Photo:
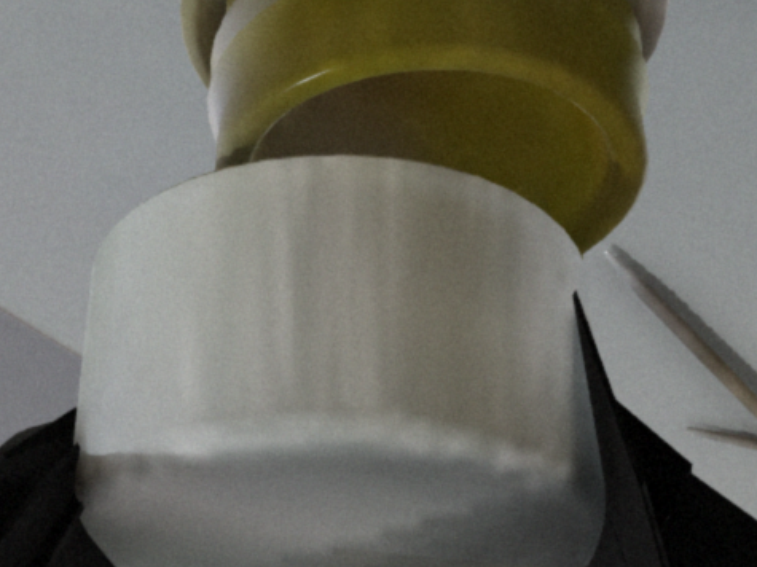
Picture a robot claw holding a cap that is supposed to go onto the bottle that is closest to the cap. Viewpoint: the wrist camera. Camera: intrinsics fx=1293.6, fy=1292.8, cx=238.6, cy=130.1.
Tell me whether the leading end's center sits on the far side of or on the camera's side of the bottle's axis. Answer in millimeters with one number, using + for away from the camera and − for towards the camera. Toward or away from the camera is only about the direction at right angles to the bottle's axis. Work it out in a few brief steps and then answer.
Leading end at (335, 292), bottle at (439, 202)
Gap along the axis ≈ 2.0 mm
Pushed straight on, it lands at (335, 266)
Its miss has a component of 61.2 px away from the camera
Scale that way ≈ 8.71 px/mm
Offset = 61.2 / 8.71 = 7.0 mm
Final answer: 7.0
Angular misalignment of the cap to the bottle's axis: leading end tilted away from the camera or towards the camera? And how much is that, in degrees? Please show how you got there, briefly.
Leading end at (335, 292)
10 mm back along its center line: (336, 438)
If it were straight, that would be at (335, 436)
The difference has a component of 1.7 px away from the camera
At about 7.17 px/mm, that's 1.7 / 7.17 = 0.2 mm
Its tail end leans asin(0.2 / 10) = 1° that way, so its leading end points towards the camera
Final answer: 1 degree towards
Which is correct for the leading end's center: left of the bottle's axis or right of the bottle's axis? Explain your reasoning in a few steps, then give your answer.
Leading end at (335, 292), bottle at (439, 202)
Gap along the axis ≈ 2.0 mm
Pushed straight on, it lands at (335, 266)
Its miss has a component of 105.4 px left
Scale that way ≈ 15.95 px/mm
Offset = 105.4 / 15.95 = 6.6 mm
Final answer: Left
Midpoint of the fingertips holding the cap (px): (339, 338)
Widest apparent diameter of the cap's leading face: 491 px
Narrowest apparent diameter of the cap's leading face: 245 px
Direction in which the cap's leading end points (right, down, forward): [0.04, -0.80, 0.59]
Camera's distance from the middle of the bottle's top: 8.0 cm
